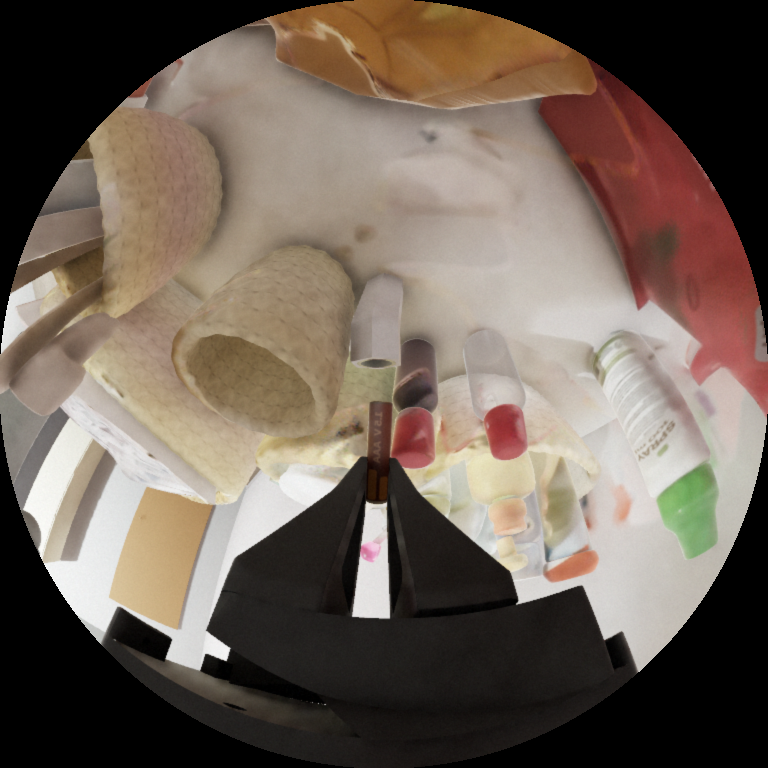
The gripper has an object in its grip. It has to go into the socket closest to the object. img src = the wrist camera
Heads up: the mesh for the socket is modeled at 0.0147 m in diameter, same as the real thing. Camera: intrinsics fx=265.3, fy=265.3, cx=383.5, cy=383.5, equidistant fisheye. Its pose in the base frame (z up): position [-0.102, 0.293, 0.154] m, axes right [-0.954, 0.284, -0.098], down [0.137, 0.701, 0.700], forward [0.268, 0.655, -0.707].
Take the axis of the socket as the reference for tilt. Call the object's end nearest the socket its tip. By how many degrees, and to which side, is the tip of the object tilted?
3° to the right

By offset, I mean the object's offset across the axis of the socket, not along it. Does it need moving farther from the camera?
Yes.

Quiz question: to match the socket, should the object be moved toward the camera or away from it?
Away from it

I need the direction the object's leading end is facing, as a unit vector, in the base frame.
[-0.14, -0.59, -0.79]

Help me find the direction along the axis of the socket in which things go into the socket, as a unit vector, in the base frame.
[-0.08, -0.60, -0.80]

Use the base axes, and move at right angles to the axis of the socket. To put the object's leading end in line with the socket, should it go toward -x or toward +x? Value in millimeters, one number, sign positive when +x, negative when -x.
+3.7
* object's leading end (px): [380, 402]
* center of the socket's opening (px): [376, 363]
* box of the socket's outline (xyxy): [360, 359, 392, 367]
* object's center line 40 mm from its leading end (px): [376, 493]
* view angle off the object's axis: 86°
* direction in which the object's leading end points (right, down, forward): [0.04, -0.99, 0.13]
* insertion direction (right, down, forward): [-0.01, -0.99, 0.15]
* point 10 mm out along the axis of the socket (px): [376, 385]
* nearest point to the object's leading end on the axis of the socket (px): [376, 403]
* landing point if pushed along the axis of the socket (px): [380, 360]
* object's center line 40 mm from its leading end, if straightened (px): [382, 494]
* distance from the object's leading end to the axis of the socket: 6.9 mm
